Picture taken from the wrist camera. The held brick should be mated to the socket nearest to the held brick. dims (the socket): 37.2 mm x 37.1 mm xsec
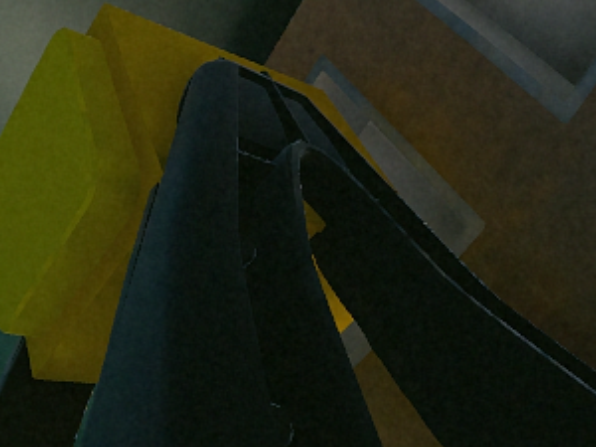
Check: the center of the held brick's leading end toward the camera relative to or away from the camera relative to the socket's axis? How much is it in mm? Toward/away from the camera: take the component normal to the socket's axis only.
toward, 5.0 mm

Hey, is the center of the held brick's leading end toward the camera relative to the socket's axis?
yes

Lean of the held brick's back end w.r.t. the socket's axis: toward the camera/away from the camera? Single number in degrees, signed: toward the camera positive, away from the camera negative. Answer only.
-1

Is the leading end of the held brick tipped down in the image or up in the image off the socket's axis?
down

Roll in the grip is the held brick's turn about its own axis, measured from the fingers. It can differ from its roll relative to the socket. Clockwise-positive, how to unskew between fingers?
+8°

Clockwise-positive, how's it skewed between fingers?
-8°

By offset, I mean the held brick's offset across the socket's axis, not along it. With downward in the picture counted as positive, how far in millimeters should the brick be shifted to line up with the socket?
-1.2 mm

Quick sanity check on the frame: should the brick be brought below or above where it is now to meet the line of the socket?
Above

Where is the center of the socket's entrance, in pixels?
(326, 225)

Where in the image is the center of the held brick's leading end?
(306, 234)

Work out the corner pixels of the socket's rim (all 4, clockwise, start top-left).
(322, 69), (468, 225), (328, 376), (223, 220)

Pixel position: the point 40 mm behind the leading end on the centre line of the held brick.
(50, 183)

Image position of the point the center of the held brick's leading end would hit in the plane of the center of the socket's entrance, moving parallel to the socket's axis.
(350, 229)
